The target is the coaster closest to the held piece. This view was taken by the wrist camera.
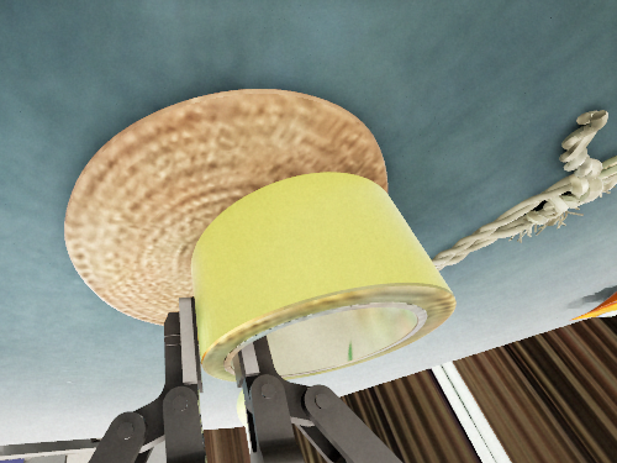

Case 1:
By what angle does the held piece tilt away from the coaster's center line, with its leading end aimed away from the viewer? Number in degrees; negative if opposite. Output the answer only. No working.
-1
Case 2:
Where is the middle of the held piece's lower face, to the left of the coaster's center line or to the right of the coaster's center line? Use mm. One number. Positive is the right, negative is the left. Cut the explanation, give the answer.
27.3
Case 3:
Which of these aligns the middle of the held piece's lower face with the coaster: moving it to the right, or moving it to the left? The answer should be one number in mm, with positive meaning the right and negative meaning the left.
-27.3
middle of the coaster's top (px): (234, 264)
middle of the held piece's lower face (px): (287, 258)
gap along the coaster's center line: 2.8 mm
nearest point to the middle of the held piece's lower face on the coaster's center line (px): (235, 268)
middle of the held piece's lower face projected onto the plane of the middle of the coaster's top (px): (286, 254)
